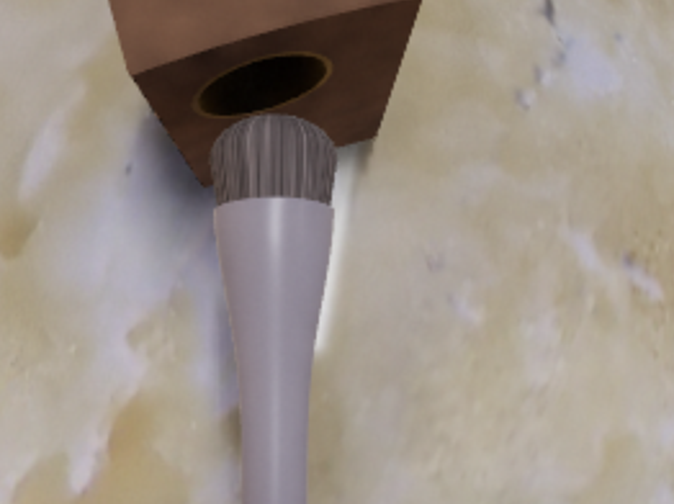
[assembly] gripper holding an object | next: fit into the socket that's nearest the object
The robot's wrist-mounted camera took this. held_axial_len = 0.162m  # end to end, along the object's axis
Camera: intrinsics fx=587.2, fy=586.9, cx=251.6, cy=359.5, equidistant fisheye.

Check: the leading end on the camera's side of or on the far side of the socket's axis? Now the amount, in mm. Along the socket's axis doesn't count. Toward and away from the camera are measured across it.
camera's side, 2.1 mm
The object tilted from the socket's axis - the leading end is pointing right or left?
right
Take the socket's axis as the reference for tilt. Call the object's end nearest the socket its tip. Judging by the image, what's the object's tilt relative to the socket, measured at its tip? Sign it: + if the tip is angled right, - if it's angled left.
16°
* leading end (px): [273, 119]
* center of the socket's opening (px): [263, 86]
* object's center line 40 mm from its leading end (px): [274, 418]
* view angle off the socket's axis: 65 degrees
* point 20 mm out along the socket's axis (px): [306, 214]
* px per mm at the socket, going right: 7.0
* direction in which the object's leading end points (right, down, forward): [0.00, -1.00, 0.00]
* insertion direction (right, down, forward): [-0.29, -0.96, 0.00]
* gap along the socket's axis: 6.2 mm
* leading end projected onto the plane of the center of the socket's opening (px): [259, 81]
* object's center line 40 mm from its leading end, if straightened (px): [363, 404]
